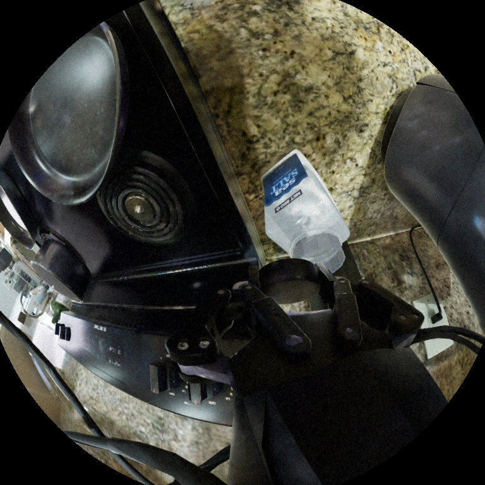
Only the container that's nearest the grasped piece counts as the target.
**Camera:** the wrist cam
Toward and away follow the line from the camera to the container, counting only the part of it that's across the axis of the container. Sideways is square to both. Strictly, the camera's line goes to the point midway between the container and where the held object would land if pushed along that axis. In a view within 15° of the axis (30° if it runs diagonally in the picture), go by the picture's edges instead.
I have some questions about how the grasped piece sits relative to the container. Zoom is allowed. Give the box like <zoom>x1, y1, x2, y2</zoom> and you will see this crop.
<zoom>210, 160, 390, 340</zoom>
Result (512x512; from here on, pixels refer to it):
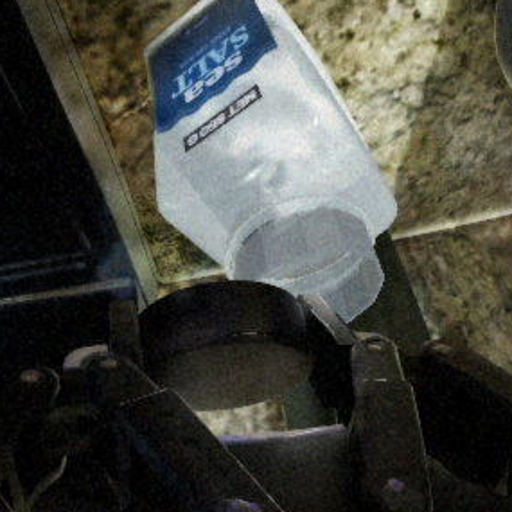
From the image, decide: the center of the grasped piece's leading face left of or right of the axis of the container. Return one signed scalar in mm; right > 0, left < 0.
-32.1
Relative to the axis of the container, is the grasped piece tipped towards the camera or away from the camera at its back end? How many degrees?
4° away
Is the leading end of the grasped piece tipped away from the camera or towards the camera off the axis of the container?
Towards
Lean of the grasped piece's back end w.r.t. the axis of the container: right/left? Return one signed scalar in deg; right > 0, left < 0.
-1
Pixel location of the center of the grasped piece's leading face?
(218, 327)
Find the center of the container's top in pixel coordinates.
(313, 297)
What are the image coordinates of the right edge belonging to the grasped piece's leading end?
(304, 309)
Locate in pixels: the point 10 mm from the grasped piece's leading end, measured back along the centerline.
(221, 355)
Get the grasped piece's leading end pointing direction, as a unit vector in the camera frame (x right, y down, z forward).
[0.02, -0.78, 0.62]
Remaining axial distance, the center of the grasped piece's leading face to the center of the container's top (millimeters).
5.4 mm
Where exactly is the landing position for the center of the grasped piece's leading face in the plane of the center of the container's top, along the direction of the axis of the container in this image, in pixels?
(216, 313)
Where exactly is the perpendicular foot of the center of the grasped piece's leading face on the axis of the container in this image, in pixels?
(317, 311)
